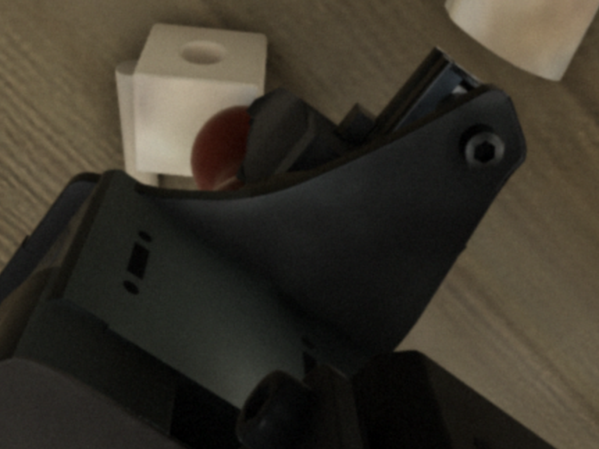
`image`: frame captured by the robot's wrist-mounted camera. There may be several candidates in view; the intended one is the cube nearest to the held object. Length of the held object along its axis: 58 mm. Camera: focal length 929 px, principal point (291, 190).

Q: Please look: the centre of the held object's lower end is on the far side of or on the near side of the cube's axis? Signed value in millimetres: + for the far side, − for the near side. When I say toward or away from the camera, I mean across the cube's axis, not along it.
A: -5.5
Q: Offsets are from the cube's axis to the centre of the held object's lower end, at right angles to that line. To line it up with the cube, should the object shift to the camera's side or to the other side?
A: the other side
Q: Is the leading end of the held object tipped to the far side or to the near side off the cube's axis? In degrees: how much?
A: 15 degrees to the far side
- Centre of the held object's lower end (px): (242, 149)
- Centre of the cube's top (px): (193, 132)
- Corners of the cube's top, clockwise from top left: (131, 74), (256, 88), (250, 185), (134, 173)
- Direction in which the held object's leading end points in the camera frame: [-0.13, -0.41, 0.90]
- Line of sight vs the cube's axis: 34 degrees
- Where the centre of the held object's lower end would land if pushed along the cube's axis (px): (246, 126)
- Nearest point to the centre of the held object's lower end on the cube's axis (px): (186, 155)
